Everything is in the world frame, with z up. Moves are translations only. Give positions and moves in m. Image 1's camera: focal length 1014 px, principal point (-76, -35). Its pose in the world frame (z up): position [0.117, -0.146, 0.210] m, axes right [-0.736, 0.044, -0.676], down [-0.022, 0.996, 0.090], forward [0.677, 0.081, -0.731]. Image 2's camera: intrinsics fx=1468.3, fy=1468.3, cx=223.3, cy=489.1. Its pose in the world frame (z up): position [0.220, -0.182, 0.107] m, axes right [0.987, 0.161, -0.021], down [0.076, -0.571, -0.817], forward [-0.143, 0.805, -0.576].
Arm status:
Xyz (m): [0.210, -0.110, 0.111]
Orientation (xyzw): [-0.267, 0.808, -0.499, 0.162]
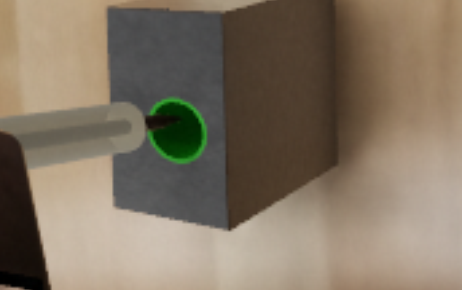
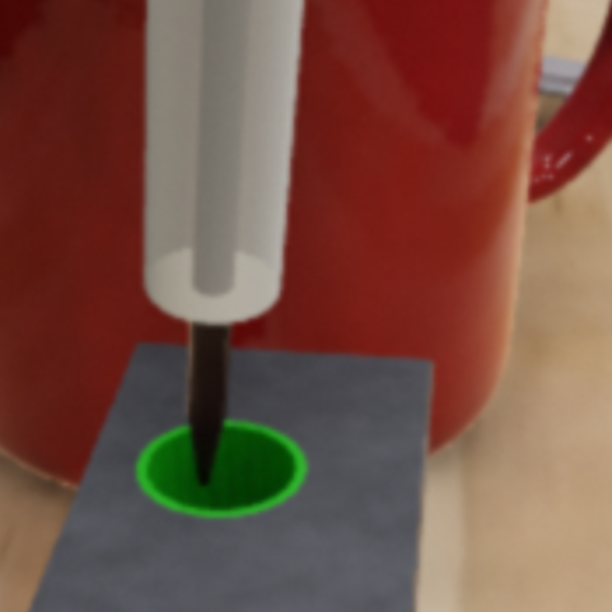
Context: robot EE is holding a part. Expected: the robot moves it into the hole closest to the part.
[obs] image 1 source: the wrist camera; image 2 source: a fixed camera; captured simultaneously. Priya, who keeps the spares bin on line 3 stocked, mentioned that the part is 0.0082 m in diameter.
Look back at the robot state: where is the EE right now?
[0.210, -0.110, 0.111]

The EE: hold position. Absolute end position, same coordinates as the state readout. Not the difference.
[0.210, -0.110, 0.111]

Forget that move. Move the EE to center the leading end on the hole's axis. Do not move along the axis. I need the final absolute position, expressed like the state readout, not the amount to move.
[0.211, -0.108, 0.111]
